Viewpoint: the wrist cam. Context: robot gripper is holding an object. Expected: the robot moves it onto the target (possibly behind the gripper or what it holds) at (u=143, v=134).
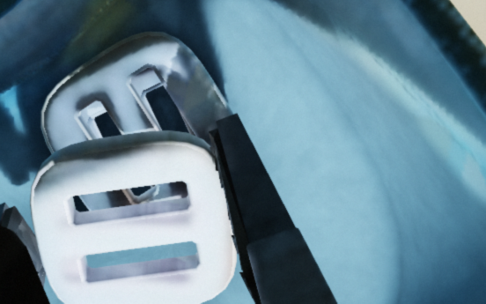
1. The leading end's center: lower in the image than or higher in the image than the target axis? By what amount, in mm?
17.1 mm lower
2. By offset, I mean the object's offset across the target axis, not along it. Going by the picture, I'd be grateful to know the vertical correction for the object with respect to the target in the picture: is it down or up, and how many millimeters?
Up, 17.1 mm
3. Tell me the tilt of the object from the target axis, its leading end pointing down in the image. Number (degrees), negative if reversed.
-13
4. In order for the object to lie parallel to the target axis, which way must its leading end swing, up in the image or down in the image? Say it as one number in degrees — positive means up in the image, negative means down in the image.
-13
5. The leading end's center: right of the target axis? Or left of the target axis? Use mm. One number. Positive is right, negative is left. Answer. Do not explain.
-1.5
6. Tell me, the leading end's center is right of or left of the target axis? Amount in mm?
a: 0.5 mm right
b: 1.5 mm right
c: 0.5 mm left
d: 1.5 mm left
d
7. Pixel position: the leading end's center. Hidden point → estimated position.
(135, 219)
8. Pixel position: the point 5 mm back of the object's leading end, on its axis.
(134, 231)
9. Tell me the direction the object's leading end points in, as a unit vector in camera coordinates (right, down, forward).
[0.01, -0.29, 0.96]
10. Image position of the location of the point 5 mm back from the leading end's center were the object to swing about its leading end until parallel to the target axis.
(135, 226)
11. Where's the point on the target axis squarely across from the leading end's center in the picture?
(142, 138)
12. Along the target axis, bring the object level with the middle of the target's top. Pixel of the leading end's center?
(136, 211)
